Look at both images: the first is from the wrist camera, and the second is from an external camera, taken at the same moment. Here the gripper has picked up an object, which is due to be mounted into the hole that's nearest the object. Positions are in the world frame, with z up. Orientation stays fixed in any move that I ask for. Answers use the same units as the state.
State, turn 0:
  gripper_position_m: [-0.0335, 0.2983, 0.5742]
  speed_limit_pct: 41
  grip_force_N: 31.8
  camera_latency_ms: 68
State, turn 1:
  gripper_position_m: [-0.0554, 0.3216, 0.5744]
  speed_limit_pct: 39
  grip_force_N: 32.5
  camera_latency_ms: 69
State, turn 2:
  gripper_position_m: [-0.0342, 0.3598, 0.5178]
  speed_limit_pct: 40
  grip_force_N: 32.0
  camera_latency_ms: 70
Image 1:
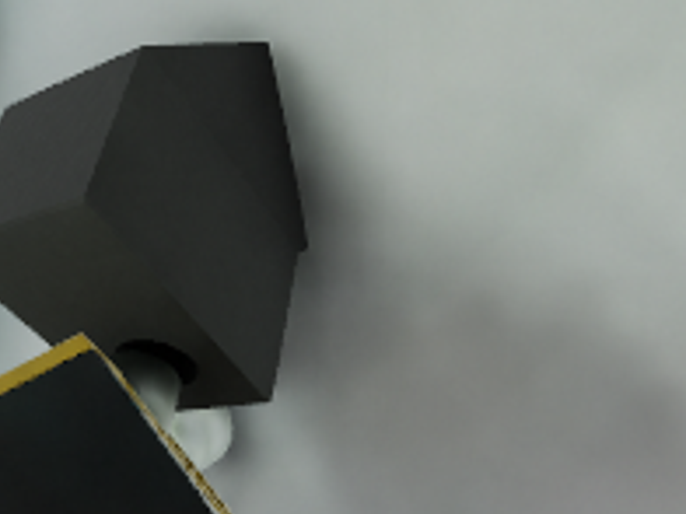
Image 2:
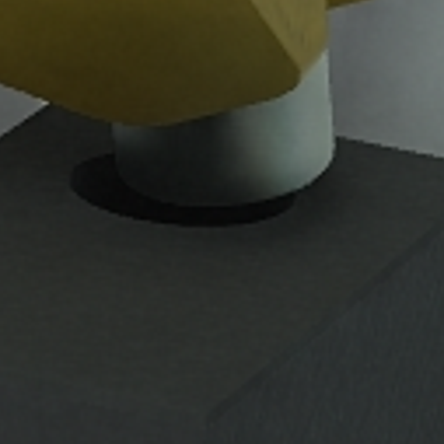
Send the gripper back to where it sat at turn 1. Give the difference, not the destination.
[-0.0212, -0.0382, 0.0566]
